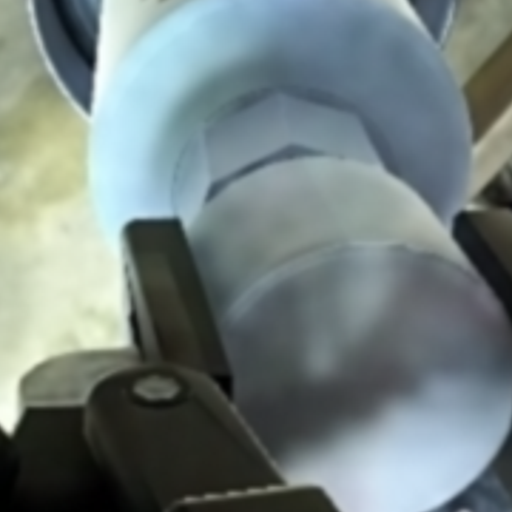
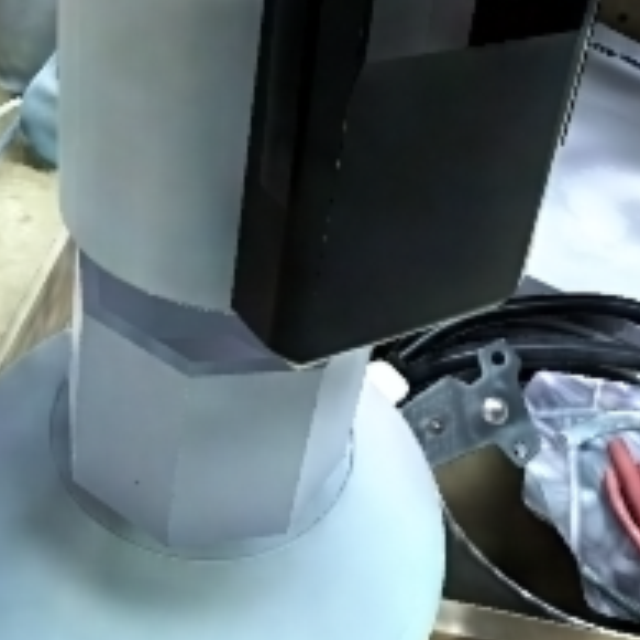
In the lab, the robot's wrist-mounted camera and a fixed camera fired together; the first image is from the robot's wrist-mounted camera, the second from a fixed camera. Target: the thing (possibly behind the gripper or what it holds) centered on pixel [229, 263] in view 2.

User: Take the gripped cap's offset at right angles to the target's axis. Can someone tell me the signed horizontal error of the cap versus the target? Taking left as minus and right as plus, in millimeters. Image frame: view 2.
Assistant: +1 mm
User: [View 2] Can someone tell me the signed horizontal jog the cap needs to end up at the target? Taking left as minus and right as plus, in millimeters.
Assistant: -1 mm
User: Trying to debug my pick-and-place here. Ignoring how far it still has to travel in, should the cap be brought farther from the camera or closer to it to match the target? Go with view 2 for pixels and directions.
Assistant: Closer
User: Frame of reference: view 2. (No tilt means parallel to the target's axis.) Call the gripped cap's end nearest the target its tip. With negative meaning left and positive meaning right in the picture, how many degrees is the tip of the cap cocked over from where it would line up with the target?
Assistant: 3°
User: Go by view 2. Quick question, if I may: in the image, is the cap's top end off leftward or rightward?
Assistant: It is off 3° leftward.
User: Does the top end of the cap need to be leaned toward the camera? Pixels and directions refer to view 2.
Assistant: Yes
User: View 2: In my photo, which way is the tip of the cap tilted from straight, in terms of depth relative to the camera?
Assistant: Toward the camera
